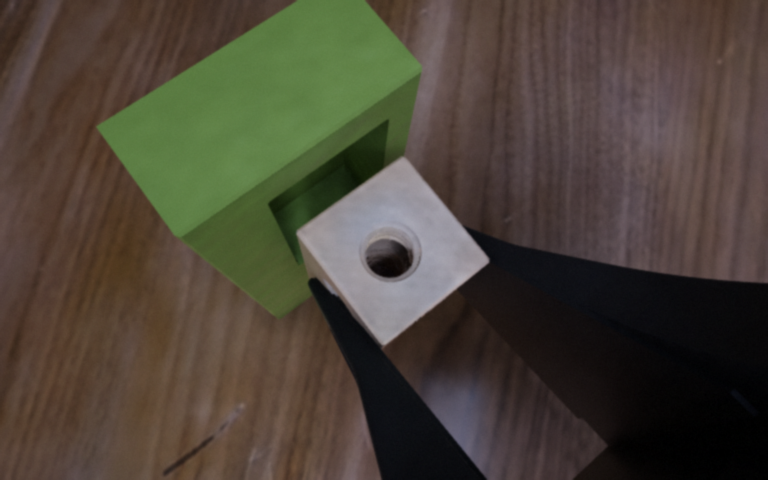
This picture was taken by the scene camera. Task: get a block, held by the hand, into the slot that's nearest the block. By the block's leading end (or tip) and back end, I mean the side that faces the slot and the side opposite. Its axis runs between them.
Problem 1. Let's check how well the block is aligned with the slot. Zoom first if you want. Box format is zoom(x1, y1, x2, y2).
zoom(120, 60, 470, 410)
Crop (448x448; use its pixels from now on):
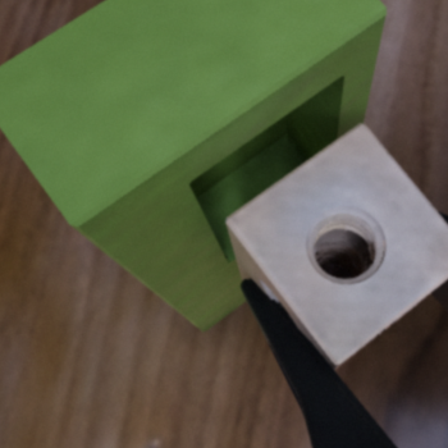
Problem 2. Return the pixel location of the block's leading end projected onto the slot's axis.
[293, 208]
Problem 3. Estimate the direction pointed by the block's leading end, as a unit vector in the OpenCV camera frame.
[-0.62, -0.77, 0.15]
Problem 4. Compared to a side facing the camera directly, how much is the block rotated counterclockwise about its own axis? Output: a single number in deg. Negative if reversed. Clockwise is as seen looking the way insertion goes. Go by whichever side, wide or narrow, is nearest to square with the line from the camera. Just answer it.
-10
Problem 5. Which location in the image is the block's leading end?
[292, 216]
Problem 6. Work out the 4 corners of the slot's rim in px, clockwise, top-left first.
[188, 183], [344, 74], [330, 188], [228, 263]
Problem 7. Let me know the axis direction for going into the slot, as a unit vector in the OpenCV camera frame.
[-0.62, -0.77, 0.16]
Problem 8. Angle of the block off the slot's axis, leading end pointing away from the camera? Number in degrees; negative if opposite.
-1
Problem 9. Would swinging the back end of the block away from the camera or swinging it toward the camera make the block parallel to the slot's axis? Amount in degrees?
toward, 1°
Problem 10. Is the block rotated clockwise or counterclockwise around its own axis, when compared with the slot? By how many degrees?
clockwise, 2°
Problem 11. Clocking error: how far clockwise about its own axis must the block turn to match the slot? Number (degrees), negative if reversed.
-2
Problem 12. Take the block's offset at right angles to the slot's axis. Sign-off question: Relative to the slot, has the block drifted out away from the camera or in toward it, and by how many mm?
Out away from the camera, 5.4 mm
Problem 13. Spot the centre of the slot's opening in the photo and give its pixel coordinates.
[275, 186]
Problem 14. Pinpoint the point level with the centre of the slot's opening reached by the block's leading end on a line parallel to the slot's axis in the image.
[275, 195]
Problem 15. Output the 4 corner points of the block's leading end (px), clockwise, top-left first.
[223, 218], [363, 119], [336, 215], [242, 284]
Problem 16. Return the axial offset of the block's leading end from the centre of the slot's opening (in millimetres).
5.7 mm
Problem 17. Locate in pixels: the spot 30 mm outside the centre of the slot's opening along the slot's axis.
[368, 303]
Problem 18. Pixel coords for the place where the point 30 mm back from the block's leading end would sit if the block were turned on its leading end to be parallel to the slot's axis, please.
[382, 331]
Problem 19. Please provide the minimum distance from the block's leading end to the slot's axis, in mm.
5.6 mm
